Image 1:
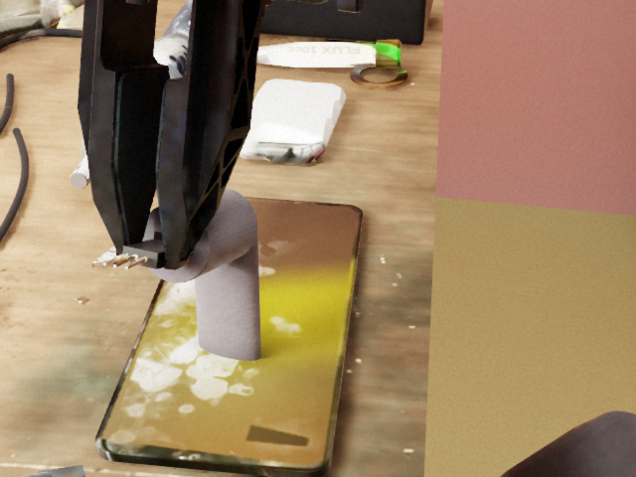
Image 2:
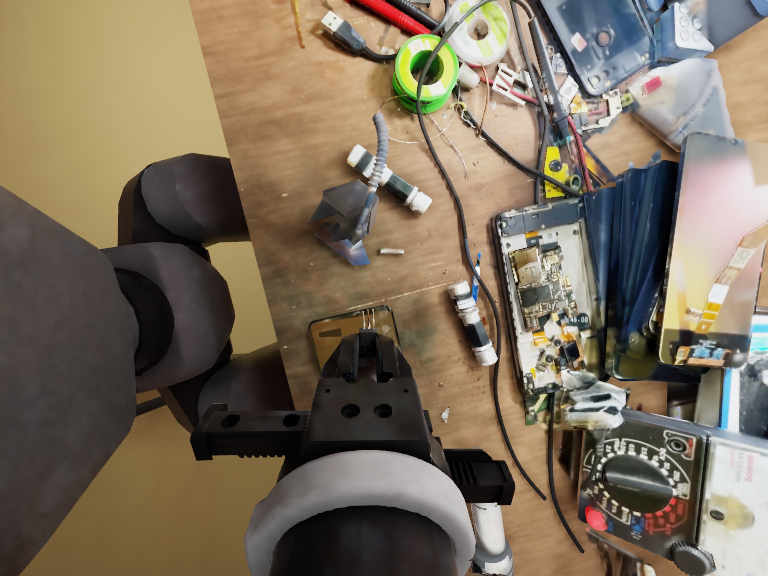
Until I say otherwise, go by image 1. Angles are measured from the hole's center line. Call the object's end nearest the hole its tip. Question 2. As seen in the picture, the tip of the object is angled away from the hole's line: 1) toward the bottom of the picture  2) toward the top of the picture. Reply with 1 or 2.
1

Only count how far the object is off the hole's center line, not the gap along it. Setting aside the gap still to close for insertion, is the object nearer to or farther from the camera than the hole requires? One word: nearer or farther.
farther

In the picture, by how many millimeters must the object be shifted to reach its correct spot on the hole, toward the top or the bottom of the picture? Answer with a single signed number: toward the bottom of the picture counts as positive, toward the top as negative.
-1.4 mm

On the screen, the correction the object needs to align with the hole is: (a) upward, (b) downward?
(a) upward

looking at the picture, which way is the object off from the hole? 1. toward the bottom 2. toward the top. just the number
1
